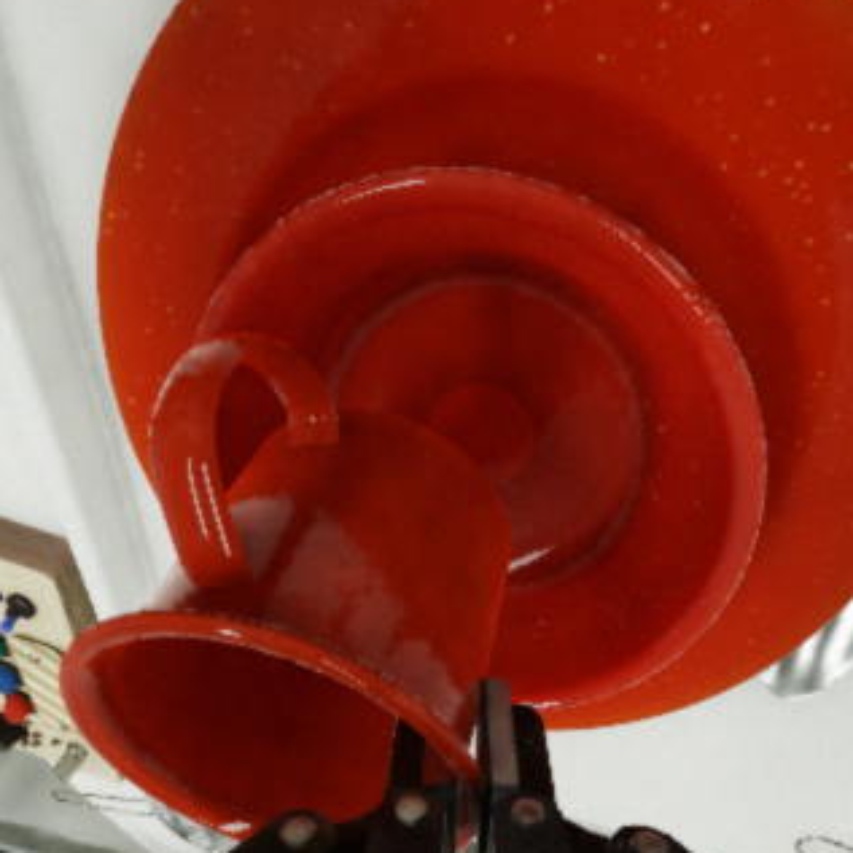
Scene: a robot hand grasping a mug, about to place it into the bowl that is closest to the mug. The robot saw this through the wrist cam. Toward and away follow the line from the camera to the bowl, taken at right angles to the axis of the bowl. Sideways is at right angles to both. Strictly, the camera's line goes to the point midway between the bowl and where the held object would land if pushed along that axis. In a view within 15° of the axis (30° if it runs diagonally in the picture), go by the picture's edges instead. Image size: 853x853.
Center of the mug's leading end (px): (378, 533)
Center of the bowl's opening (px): (445, 525)
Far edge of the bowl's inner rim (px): (359, 674)
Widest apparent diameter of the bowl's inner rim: 568 px
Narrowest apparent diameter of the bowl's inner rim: 490 px
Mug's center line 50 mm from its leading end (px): (320, 661)
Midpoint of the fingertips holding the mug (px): (466, 713)
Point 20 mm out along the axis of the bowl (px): (426, 565)
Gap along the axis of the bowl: 6 mm
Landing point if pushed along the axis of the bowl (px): (384, 522)
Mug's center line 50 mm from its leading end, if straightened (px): (310, 648)

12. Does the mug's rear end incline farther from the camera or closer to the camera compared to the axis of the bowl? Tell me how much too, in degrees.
Farther, 3°

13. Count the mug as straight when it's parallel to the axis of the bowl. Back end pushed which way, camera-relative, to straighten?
Toward the camera.

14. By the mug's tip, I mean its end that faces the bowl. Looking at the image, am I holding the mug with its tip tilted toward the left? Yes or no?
Yes

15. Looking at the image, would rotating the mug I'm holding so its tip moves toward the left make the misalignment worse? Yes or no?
Yes

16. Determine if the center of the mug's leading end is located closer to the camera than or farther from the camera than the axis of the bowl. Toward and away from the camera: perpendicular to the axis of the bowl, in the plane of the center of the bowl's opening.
Farther

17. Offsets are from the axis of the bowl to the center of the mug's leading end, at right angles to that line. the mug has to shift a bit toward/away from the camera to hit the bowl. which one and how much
toward, 10 mm

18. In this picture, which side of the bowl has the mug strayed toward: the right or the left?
It has strayed toward the left.

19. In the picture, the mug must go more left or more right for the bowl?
More right
